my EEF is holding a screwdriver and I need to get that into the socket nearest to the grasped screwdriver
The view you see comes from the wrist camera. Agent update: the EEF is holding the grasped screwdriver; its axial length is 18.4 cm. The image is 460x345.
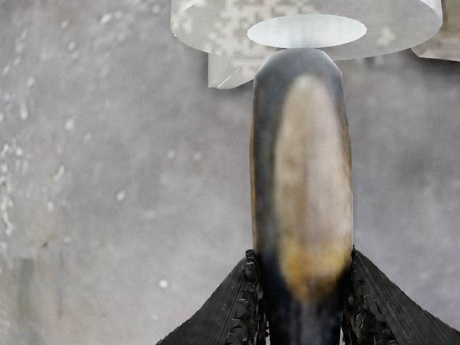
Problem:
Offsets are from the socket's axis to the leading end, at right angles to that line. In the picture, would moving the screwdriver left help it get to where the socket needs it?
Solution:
No

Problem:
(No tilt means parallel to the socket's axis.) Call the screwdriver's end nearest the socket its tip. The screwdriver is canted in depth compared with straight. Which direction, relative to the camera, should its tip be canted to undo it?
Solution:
Toward the camera

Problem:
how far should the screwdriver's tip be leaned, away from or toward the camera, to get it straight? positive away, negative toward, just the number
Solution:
-6°

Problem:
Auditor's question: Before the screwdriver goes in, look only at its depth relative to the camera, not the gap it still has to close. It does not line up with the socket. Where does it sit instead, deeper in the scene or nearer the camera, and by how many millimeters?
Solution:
Deeper in the scene, 10 mm

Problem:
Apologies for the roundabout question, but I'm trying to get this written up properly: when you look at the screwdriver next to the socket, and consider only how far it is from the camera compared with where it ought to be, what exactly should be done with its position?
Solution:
Move it closer to the camera

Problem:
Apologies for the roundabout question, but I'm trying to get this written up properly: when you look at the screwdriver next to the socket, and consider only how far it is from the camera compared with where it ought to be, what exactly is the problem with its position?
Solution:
It's too far from the camera
